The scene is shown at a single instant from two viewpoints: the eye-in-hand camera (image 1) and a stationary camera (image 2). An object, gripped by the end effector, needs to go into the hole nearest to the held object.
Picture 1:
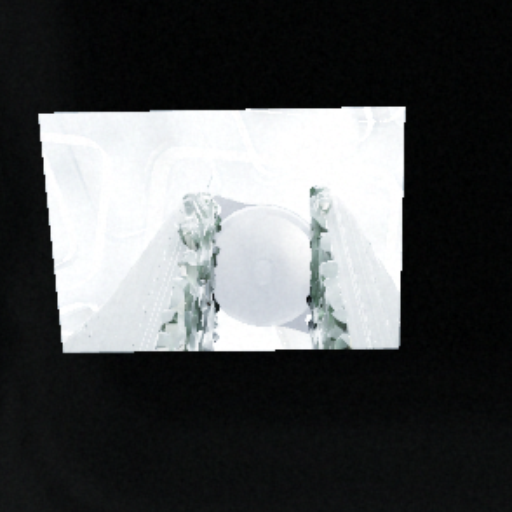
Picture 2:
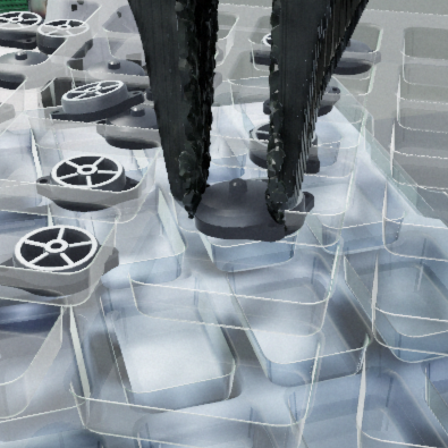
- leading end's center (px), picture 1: (263, 262)
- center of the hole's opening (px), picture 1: (268, 233)
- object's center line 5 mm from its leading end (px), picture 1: (263, 268)
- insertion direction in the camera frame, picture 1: [0.08, 0.05, 1.00]
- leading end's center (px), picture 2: (240, 220)
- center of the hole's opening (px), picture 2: (236, 254)
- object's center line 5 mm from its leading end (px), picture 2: (238, 198)
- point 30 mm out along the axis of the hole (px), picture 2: (236, 125)
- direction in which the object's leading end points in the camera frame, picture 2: [0.05, 0.91, 0.42]
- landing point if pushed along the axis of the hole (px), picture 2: (240, 242)
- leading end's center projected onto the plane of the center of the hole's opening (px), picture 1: (266, 261)
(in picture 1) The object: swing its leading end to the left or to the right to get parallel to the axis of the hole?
right
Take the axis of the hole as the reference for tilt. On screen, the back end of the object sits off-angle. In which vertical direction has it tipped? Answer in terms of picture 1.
Down
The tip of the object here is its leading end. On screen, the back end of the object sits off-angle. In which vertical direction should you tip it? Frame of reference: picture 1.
Up
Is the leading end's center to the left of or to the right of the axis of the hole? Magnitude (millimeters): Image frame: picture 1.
0 mm
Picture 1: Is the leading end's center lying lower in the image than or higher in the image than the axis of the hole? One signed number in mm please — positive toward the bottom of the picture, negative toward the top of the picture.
4
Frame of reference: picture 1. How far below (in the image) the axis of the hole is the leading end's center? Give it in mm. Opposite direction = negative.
4
